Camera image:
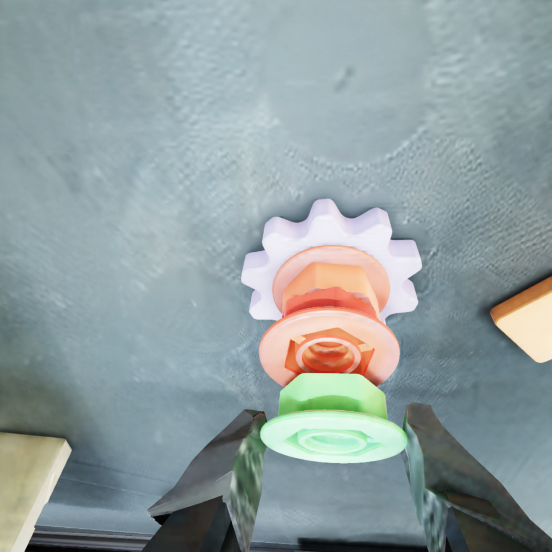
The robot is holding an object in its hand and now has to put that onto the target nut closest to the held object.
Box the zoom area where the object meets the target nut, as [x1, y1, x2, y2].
[180, 210, 450, 480]
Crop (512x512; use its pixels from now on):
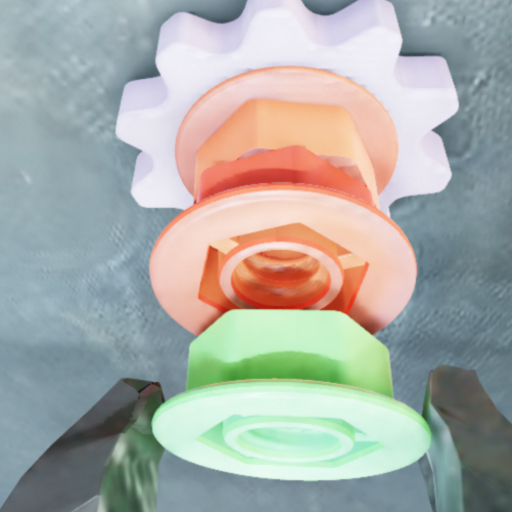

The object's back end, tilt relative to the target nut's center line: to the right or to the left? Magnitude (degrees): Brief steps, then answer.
Leading end at (287, 347)
10 mm back along its center line: (287, 423)
If it were straight, that would be at (289, 417)
The difference has a component of 1.9 px to the left
At about 7.97 px/mm, that's 1.9 / 7.97 = 0.2 mm
Its back end leans asin(0.2 / 10) = 1° that way, so its leading end points to the right
Answer: 1° left

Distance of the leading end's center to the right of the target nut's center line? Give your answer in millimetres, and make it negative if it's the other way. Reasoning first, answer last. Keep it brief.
Leading end at (287, 347), target nut at (280, 285)
Gap along the axis ≈ 3.3 mm
Pushed straight on, it lands at (286, 326)
Its miss has a component of 4.1 px to the right
Scale that way ≈ 7.46 px/mm
Offset = 4.1 / 7.46 = 0.5 mm
Answer: 0.5

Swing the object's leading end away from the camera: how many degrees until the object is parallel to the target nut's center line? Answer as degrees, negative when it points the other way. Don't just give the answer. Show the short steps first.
Leading end at (287, 347)
10 mm back along its center line: (287, 423)
If it were straight, that would be at (289, 417)
The difference has a component of 7.2 px further from the camera
At about 4.0 px/mm, that's 7.2 / 4.0 = 1.8 mm
Its back end leans asin(1.8 / 10) = 10° that way, so its leading end points nearer to the camera
Answer: 10

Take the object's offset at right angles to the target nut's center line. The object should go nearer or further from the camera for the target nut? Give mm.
Nearer, 9.2 mm.

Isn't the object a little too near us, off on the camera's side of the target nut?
No
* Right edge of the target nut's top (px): (418, 284)
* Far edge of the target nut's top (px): (283, 360)
